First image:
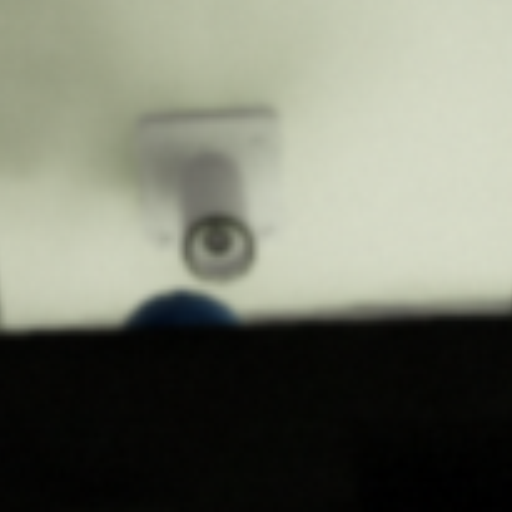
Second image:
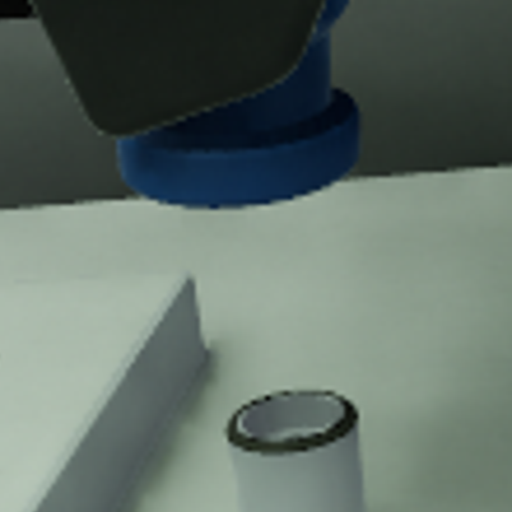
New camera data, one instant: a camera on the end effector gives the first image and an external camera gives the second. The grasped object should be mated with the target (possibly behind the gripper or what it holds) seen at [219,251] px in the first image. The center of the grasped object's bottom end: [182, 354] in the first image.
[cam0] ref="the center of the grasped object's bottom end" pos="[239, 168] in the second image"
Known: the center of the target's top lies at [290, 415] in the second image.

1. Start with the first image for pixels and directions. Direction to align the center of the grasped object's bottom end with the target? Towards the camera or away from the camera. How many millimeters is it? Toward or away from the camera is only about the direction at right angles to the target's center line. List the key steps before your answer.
The first image: leading end at [182, 354], target at [219, 251]
The second image: leading end at [239, 168], target at [290, 415]
Let g be the gap along the axis, d the offset away from the first image's camera, and s the offset to the right in the first image
s ≈ -4.9 mm
In the first image it looks 9.6 mm out along the axis: 0.53 g + 0.84 d + 0.02 s = 9.6
In the second image it looks 15.3 mm out along the axis: 0.91 g + 0.1 d - 0.4 s = 15.3
Solving: g = 14.4 mm, d = 2.5 mm
=> 2.5 mm towards
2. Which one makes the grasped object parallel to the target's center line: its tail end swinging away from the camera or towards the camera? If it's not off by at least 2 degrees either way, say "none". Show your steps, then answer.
If it were straight, the grasped object would be seen about 36° from end-on
It's seen about 31° from end-on
Its tail end leans 36 - 31 = 5° towards the camera, so its leading end points away from the camera
=> Away
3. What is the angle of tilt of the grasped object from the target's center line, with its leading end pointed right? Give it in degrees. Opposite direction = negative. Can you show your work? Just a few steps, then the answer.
Leading end at [182, 354]
10 mm back along its center line: [187, 412]
If it were straight, that would be at [186, 420]
The difference has a component of 2.2 px right
At about 10.13 px/mm, that's 2.2 / 10.13 = 0.2 mm
Its tail end leans asin(0.2 / 10) = 1° that way, so its leading end points left
=> -1
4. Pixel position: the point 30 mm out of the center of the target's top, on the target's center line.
[238, 435]
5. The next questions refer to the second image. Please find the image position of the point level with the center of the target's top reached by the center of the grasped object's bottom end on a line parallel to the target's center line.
[268, 384]
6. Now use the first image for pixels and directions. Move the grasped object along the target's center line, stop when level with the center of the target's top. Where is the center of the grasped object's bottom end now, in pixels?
[178, 274]
